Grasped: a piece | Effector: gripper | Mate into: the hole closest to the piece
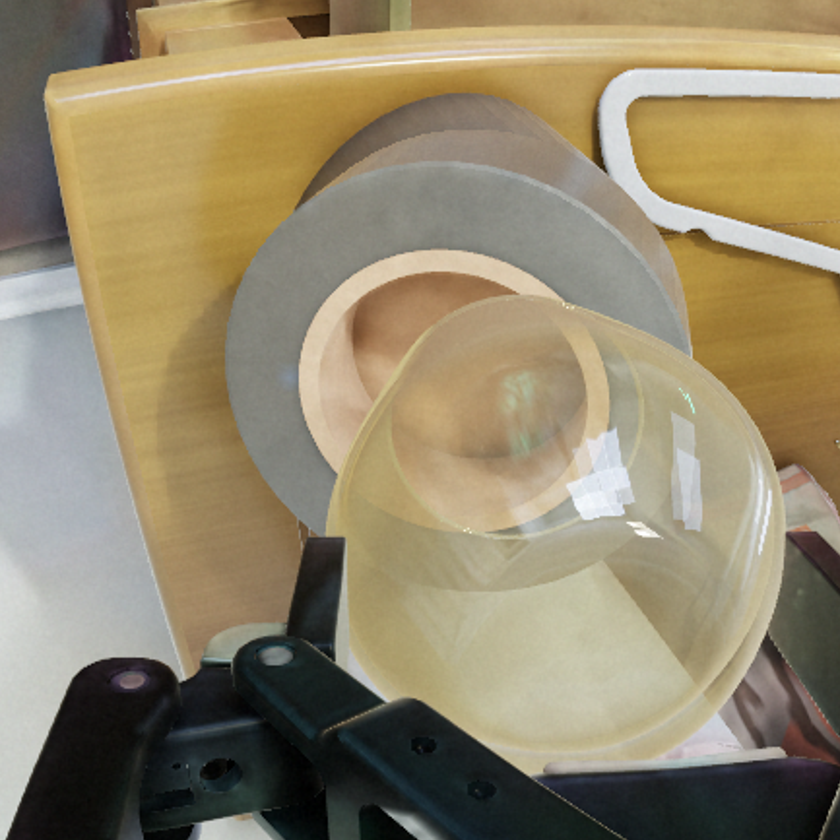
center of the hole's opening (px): (449,401)
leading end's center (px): (516,422)
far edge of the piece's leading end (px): (479,535)
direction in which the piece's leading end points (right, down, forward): [-0.03, -0.40, 0.92]
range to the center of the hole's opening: 28.1 cm
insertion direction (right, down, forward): [0.21, -0.52, 0.83]
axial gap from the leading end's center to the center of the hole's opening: 34.7 mm
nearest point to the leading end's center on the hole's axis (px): (425,459)
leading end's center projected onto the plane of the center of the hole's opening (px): (531,366)
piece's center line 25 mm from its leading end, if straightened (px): (502,471)
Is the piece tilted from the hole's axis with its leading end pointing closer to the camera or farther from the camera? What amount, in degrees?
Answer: 12° farther
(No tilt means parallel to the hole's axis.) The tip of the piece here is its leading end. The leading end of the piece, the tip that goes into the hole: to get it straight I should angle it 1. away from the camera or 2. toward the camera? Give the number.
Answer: 2
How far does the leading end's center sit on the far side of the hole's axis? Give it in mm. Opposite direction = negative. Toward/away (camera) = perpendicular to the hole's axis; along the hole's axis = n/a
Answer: -20.5
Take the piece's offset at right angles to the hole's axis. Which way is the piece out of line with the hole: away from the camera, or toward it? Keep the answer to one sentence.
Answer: It is out of line toward the camera.
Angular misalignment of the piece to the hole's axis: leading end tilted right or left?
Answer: left
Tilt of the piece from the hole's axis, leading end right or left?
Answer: left
